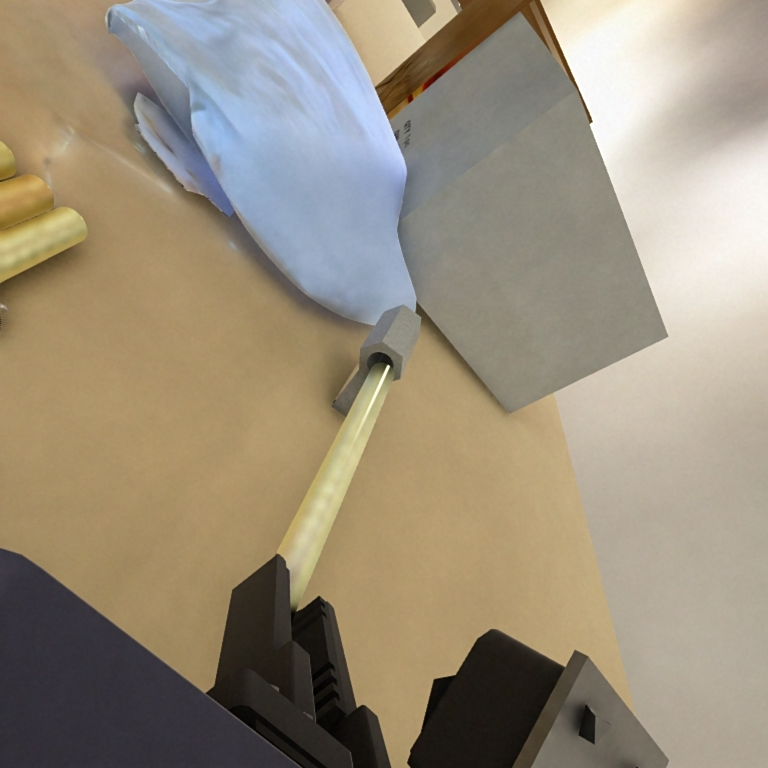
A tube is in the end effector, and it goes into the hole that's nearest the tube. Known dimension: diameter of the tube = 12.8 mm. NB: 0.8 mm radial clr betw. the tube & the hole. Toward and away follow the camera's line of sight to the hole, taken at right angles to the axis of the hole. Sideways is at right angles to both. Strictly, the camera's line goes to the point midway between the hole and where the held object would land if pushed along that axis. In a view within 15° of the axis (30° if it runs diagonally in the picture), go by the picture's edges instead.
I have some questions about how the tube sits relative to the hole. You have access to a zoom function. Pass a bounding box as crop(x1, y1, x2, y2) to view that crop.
crop(340, 340, 440, 440)
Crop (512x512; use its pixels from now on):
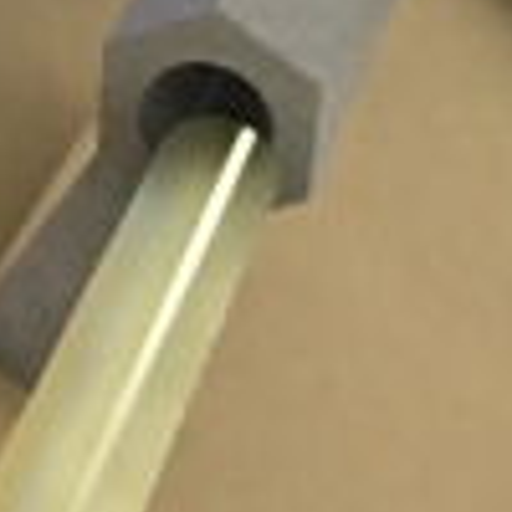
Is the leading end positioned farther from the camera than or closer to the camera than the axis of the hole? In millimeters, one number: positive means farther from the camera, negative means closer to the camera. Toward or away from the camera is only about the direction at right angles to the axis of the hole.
4.0
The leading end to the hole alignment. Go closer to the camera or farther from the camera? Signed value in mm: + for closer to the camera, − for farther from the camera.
4.0
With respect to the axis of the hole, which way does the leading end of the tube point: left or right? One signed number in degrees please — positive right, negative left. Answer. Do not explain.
-1.1
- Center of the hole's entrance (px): (205, 125)
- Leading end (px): (217, 172)
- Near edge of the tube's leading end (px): (242, 124)
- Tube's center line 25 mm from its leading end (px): (158, 297)
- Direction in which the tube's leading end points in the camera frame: [0.22, -0.49, 0.85]
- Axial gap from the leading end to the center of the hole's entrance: 0.6 mm
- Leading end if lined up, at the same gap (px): (204, 128)
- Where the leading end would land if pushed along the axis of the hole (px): (218, 169)
